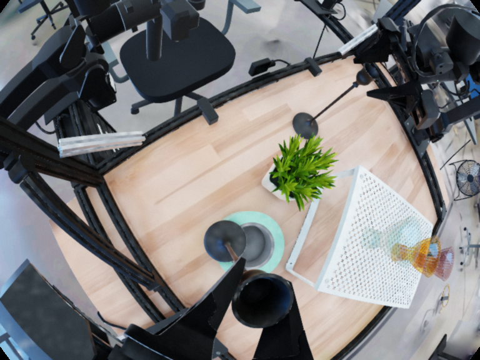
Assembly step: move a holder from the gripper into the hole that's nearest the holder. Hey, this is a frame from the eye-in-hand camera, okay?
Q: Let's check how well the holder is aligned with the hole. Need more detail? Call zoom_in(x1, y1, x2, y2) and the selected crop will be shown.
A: zoom_in(130, 180, 310, 360)
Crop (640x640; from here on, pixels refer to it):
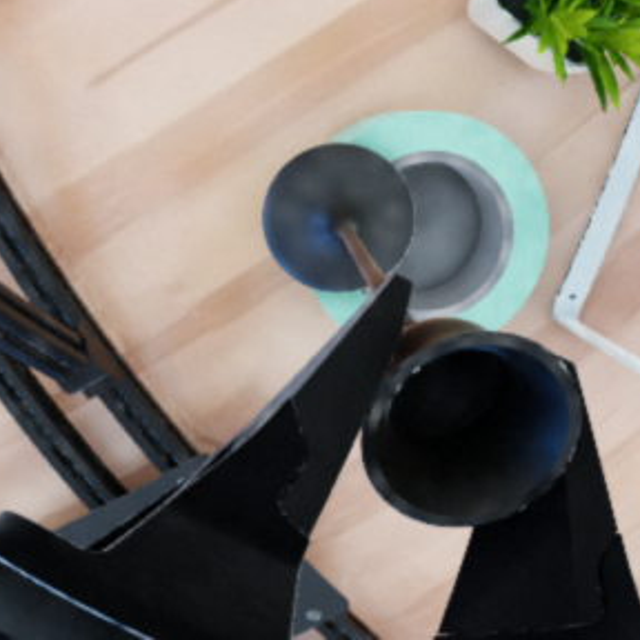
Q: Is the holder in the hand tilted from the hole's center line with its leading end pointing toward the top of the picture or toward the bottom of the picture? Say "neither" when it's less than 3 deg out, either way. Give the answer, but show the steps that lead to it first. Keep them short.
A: Leading end at (338, 217)
50 mm back along its center line: (349, 236)
If it were straight, that would be at (353, 237)
The difference has a component of 0.6 px toward the top of the picture
At about 2.51 px/mm, that's 0.6 / 2.51 = 0.2 mm
Its back end leans asin(0.2 / 50) = 0° that way
Answer: neither
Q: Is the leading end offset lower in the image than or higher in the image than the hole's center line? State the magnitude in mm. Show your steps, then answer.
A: Leading end at (338, 217), hole at (430, 237)
Gap along the axis ≈ 2.8 mm
Pushed straight in, it lands at (338, 217)
Its miss has a component of 23.1 px toward the top of the picture
Scale that way ≈ 2.1 px/mm
Offset = 23.1 / 2.1 = 11.0 mm
Answer: higher, 11.0 mm
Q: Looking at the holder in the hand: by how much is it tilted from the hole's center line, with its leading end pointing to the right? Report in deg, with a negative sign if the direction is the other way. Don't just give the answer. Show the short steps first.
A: Leading end at (338, 217)
50 mm back along its center line: (349, 236)
If it were straight, that would be at (353, 237)
The difference has a component of 3.6 px to the left
At about 2.57 px/mm, that's 3.6 / 2.57 = 1.4 mm
Its back end leans asin(1.4 / 50) = 2° that way, so its leading end points to the right
Answer: 2
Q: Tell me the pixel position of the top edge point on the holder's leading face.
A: (338, 142)
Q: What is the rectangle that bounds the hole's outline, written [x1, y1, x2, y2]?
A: [354, 162, 503, 310]
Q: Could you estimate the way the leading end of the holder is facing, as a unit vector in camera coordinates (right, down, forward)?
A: [-0.16, 0.16, 0.98]
